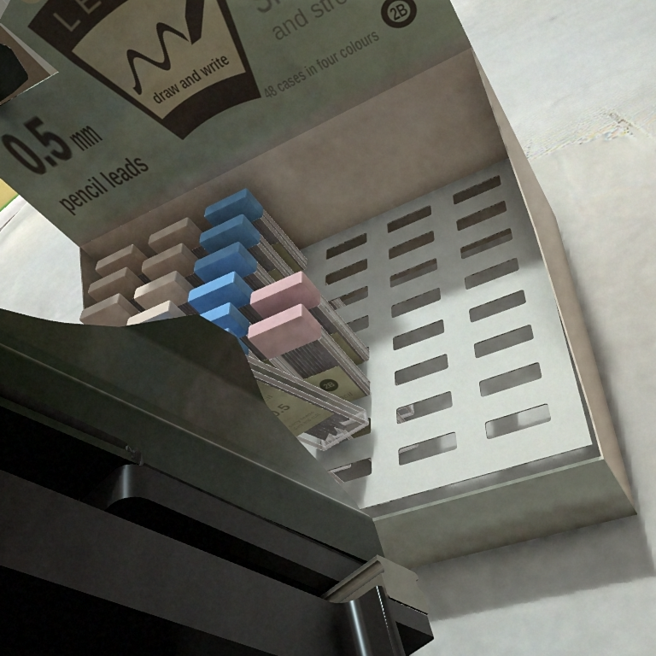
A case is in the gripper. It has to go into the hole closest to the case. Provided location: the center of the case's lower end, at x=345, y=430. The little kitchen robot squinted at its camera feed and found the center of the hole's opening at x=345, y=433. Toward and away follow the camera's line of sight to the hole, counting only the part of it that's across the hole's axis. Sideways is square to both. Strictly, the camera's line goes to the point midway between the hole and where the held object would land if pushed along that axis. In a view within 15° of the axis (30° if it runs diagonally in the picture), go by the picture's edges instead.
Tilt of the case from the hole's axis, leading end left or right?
Right

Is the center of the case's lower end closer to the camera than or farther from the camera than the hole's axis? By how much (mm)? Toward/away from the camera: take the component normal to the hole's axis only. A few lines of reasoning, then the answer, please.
Leading end at x=345, y=430, hole at x=345, y=433
Gap along the axis ≈ 3.2 mm
Pushed straight in, it lands at x=350, y=436
Its miss has a component of 5.8 px closer to the camera
Scale that way ≈ 2.4 px/mm
Offset = 5.8 / 2.4 = 2.4 mm
=> 2.4 mm closer

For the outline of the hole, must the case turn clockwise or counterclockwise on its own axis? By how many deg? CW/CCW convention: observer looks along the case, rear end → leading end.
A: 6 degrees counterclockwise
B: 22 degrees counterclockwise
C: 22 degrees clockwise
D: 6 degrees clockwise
D

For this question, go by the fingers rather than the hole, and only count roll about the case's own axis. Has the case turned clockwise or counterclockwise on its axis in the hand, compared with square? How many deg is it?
9 degrees clockwise

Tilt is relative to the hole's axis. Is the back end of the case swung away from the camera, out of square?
No

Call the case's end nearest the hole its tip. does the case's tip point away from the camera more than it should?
yes

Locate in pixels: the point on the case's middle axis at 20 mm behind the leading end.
x=300, y=412

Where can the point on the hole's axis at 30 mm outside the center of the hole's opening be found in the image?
x=291, y=378

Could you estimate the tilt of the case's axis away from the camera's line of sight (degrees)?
42

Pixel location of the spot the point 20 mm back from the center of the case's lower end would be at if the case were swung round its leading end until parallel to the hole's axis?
x=309, y=394
